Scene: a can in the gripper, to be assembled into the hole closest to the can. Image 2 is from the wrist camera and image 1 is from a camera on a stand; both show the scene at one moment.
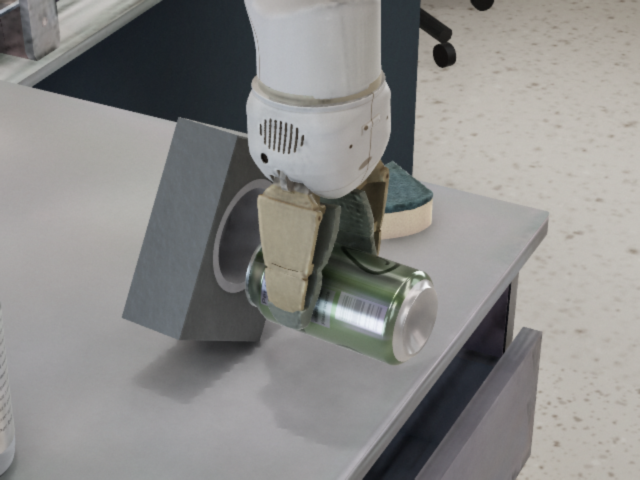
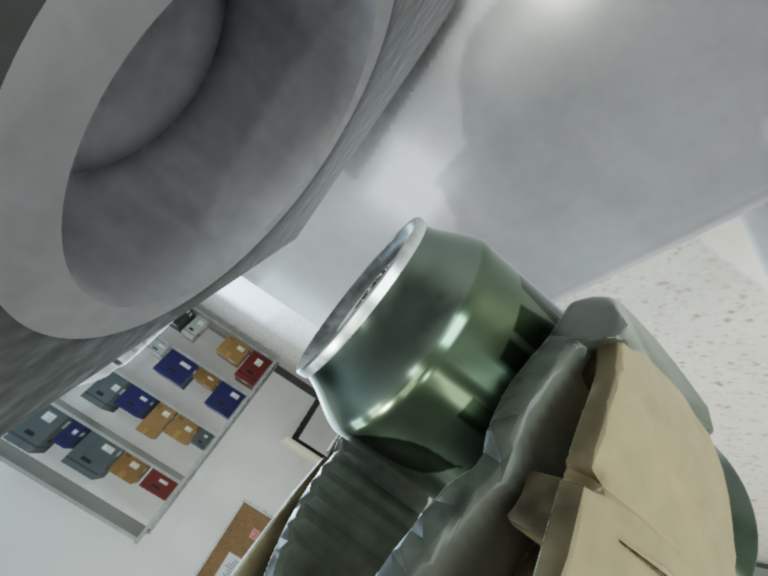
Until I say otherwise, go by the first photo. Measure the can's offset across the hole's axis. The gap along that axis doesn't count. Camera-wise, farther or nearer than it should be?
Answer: Nearer
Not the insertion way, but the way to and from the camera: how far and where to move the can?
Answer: 16.1 mm farther from the camera
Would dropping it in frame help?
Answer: No
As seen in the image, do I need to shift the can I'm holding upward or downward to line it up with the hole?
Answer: upward
